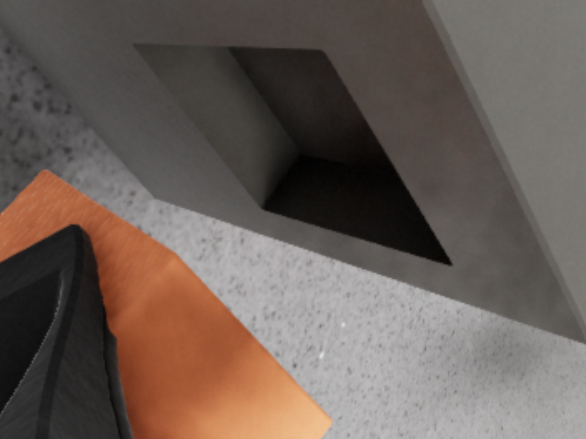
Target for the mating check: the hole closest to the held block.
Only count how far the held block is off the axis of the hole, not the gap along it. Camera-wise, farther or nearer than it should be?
Farther
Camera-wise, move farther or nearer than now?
Nearer
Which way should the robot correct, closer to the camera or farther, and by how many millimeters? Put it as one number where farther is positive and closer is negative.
-9.0 mm
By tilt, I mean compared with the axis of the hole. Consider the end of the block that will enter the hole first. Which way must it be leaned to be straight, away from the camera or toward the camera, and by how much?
Away from the camera, 5°
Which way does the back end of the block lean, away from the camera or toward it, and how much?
Away from the camera, 5 degrees.
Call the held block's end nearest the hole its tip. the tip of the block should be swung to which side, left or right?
left
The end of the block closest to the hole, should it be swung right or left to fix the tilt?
It should be swung left.
